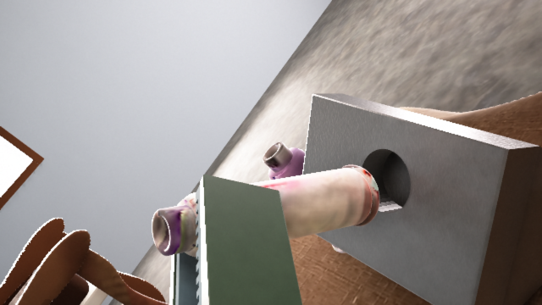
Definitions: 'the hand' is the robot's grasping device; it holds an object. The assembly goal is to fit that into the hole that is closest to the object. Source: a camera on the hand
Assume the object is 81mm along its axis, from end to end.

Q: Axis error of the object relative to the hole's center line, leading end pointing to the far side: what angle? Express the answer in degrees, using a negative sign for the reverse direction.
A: 1
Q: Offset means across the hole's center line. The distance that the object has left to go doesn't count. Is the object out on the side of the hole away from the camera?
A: Yes
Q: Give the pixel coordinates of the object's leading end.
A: (356, 195)
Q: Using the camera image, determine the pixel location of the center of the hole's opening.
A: (384, 181)
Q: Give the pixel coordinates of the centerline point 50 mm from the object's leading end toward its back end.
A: (247, 213)
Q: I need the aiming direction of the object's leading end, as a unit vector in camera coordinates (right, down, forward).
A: [0.80, -0.07, 0.60]
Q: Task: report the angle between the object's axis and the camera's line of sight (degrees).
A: 45°
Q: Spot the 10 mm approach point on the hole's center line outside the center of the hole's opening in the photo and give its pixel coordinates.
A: (366, 183)
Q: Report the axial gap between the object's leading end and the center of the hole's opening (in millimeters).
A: 14 mm
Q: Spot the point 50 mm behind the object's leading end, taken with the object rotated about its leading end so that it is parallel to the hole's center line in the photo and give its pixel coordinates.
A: (245, 211)
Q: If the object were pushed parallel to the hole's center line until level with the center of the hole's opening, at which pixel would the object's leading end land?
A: (382, 191)
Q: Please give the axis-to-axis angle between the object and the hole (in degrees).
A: 2°
